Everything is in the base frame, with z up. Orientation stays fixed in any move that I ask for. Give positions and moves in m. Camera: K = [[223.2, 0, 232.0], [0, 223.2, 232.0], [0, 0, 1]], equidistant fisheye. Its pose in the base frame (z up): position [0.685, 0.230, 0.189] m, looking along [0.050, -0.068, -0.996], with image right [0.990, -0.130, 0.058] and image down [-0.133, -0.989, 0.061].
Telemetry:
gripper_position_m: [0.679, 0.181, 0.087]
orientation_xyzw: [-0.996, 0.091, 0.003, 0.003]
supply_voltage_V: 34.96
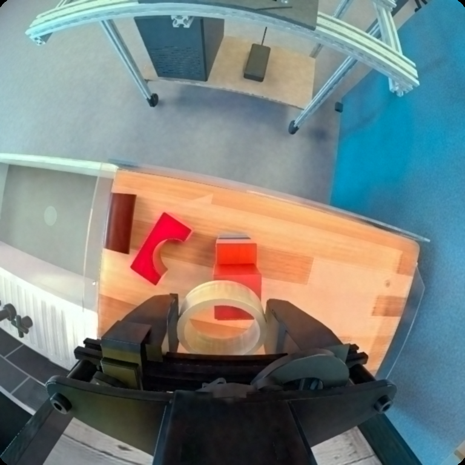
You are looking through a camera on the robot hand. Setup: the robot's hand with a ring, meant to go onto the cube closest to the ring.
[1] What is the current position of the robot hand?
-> [0.679, 0.181, 0.087]

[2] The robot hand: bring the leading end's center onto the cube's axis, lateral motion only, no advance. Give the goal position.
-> [0.689, 0.180, 0.087]

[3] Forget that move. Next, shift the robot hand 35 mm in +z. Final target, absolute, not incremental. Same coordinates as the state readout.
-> [0.679, 0.181, 0.122]
